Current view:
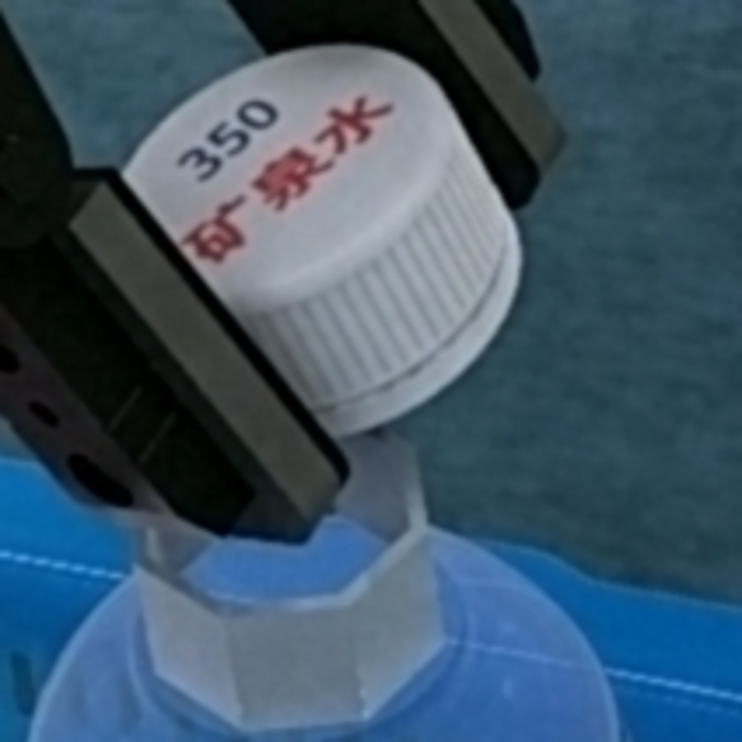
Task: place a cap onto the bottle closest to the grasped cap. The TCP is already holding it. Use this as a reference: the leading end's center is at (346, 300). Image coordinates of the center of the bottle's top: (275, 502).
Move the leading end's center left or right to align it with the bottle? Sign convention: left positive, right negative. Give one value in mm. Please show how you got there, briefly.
Leading end at (346, 300), bottle at (275, 502)
Gap along the axis ≈ 11.4 mm
Pushed straight on, it lands at (361, 399)
Its miss has a component of 102.2 px right
Scale that way ≈ 11.19 px/mm
Offset = 102.2 / 11.19 = 9.1 mm
Answer: 9.1
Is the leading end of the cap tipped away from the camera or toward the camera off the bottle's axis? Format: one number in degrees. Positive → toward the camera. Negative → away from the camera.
-1
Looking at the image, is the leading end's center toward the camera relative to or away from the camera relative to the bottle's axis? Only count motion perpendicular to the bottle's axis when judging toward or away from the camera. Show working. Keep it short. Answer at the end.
Leading end at (346, 300), bottle at (275, 502)
Gap along the axis ≈ 11.4 mm
Pushed straight on, it lands at (361, 399)
Its miss has a component of 90.5 px away from the camera
Scale that way ≈ 7.8 px/mm
Offset = 90.5 / 7.8 = 11.6 mm
Answer: away
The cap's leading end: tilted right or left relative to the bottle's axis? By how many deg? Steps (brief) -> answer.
Leading end at (346, 300)
10 mm back along its center line: (301, 221)
If it were straight, that would be at (332, 211)
The difference has a component of 31.7 px left
At about 11.39 px/mm, that's 31.7 / 11.39 = 2.8 mm
Its upper end leans asin(2.8 / 10) = 16° that way, so its leading end points right
Answer: 16 degrees right
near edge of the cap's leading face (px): (372, 429)
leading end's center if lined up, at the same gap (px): (257, 401)
